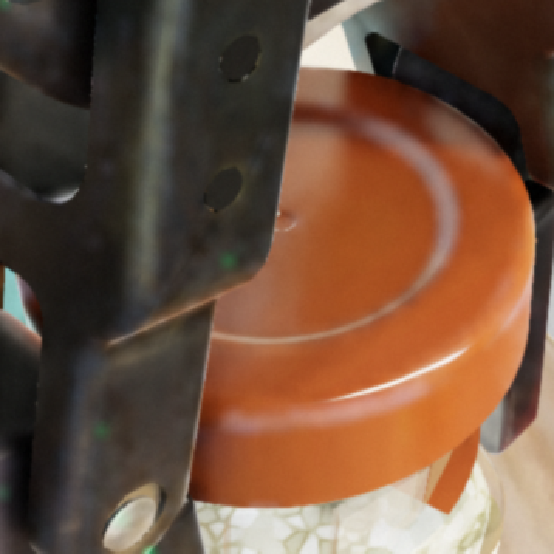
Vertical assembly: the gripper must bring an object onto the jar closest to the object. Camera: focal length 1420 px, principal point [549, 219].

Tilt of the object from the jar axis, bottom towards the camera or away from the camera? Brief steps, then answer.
Bottom at [288, 309]
10 mm back along its center line: [282, 231]
If it were straight, that would be at [293, 239]
The difference has a component of 8.4 px away from the camera
At about 8.71 px/mm, that's 8.4 / 8.71 = 1.0 mm
Its rear end leans asin(1.0 / 10) = 6° that way, so its bottom points towards the camera
Answer: towards
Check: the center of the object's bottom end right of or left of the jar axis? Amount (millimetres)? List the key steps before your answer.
Bottom at [288, 309], jar at [272, 350]
Gap along the axis ≈ 8.3 mm
Pushed straight on, it lands at [285, 362]
Its miss has a component of 13.6 px right
Scale that way ≈ 10.53 px/mm
Offset = 13.6 / 10.53 = 1.3 mm
Answer: 1.3 mm right
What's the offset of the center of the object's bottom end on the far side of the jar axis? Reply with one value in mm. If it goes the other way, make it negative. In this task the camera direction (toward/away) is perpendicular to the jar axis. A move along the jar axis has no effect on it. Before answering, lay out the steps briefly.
Bottom at [288, 309], jar at [272, 350]
Gap along the axis ≈ 8.3 mm
Pushed straight on, it lands at [285, 362]
Its miss has a component of 11.1 px towards the camera
Scale that way ≈ 8.43 px/mm
Offset = 11.1 / 8.43 = 1.3 mm
Answer: -1.3
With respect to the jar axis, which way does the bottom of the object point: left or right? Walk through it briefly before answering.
Bottom at [288, 309]
10 mm back along its center line: [282, 231]
If it were straight, that would be at [293, 239]
The difference has a component of 11.5 px left
At about 11.66 px/mm, that's 11.5 / 11.66 = 1.0 mm
Its rear end leans asin(1.0 / 10) = 6° that way, so its bottom points right
Answer: right
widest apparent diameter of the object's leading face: 493 px
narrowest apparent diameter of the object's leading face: 356 px
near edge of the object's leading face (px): [276, 512]
